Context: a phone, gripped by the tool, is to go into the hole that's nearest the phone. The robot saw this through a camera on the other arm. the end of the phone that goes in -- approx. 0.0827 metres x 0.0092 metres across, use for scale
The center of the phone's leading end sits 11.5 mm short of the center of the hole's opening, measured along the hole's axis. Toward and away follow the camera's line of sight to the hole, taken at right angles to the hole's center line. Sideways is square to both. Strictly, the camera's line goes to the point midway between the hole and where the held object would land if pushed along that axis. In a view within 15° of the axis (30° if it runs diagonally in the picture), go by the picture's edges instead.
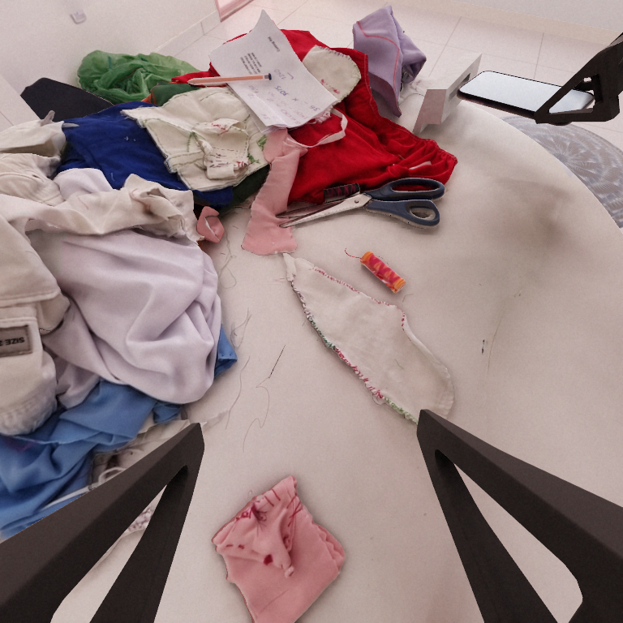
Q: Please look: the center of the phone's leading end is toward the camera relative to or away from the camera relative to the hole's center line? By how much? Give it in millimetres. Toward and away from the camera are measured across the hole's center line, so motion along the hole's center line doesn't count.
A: Can't tell exactly from this view: somewhere between 10.0 mm toward and 13.0 mm away. I'd look again from closer, or from another side.

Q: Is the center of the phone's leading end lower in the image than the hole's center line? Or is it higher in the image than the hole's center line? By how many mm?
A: higher, 5.5 mm

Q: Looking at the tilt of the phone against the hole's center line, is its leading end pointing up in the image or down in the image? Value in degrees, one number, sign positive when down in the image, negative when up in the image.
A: -11

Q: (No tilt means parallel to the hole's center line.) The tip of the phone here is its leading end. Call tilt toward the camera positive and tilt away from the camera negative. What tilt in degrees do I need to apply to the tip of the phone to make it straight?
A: +8°

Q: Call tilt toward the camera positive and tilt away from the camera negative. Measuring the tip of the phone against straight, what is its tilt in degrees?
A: -8°
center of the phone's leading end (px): (468, 82)
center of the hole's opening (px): (459, 87)
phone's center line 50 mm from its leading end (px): (499, 90)
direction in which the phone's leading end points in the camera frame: [-0.67, -0.61, 0.42]
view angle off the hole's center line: 74 degrees
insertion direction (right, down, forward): [-0.78, -0.41, 0.48]
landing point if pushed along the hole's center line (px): (460, 82)
